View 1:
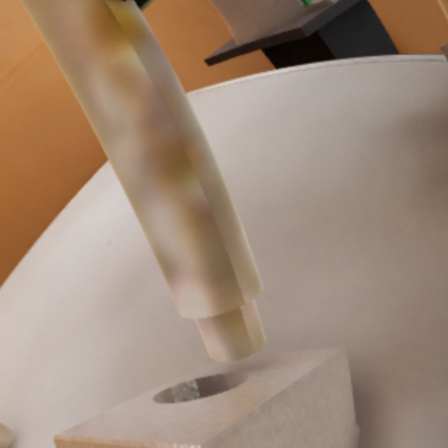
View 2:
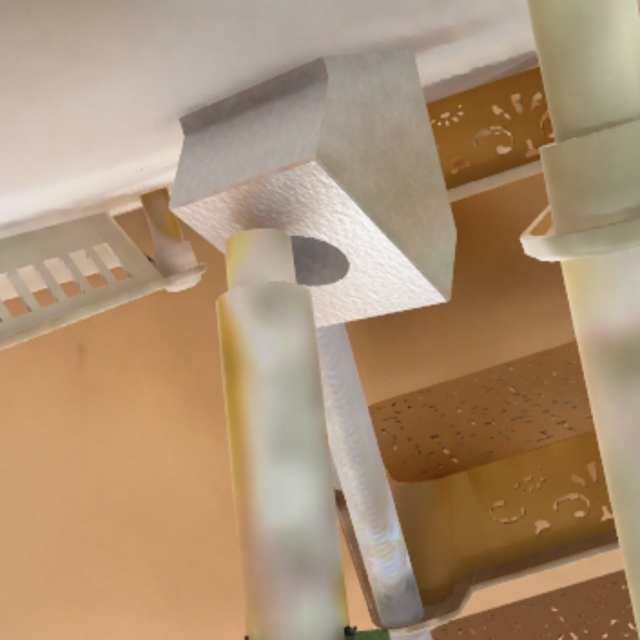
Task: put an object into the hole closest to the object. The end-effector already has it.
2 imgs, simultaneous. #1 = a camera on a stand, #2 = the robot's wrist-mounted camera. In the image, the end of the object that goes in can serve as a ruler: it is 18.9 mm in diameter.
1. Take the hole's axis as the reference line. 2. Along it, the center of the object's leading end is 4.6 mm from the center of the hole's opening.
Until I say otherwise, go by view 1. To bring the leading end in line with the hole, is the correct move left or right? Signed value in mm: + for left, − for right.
9.9

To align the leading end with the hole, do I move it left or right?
left

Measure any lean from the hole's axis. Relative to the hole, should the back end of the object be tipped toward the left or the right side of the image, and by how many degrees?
Toward the right side, 6 degrees

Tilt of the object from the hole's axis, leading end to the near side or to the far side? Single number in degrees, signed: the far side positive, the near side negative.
17

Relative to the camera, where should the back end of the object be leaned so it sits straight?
Away from the camera

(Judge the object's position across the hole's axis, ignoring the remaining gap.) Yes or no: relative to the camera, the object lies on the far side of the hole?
Yes

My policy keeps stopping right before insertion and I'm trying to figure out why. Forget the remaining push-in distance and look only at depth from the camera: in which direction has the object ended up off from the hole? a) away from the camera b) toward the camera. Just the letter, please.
a
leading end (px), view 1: (237, 346)
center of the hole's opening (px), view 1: (200, 387)
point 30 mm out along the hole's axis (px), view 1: (159, 241)
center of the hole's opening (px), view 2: (303, 262)
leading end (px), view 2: (257, 242)
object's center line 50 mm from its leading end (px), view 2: (283, 488)
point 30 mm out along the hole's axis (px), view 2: (283, 388)
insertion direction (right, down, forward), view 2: [0.16, -0.93, 0.34]
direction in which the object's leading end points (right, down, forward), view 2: [-0.10, -0.98, 0.17]
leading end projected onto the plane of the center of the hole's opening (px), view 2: (261, 222)
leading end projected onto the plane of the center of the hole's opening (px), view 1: (242, 366)
